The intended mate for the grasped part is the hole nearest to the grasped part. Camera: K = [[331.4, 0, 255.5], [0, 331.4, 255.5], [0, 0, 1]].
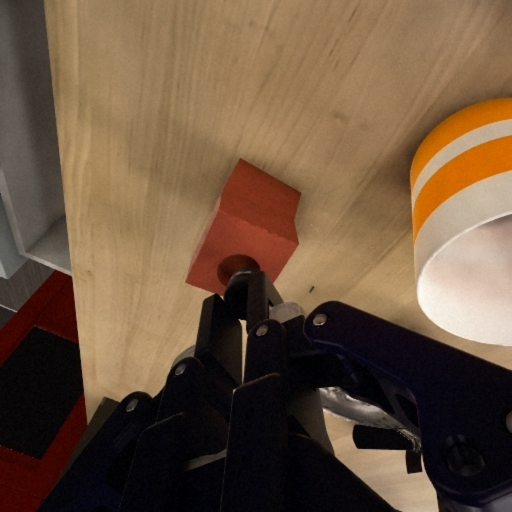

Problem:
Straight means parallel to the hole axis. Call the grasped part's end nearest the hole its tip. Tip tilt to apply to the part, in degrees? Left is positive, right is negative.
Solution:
+6°
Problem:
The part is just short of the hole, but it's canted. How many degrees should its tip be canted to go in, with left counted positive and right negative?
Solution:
+6°
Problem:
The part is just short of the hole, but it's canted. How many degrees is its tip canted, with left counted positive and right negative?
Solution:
-6°
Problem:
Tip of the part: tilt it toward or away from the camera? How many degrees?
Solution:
Toward, 14°
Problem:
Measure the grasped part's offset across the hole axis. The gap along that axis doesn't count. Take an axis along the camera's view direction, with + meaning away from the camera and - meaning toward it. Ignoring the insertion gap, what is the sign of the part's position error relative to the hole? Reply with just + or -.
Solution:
-
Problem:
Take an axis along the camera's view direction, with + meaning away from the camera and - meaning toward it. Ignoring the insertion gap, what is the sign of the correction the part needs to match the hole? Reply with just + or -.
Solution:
+
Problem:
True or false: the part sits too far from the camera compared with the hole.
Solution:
False
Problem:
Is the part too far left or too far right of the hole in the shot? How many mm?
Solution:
Right, 5.6 mm
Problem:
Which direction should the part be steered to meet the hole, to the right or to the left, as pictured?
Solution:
It should be steered to the left.
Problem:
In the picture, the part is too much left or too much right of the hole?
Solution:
Too much right
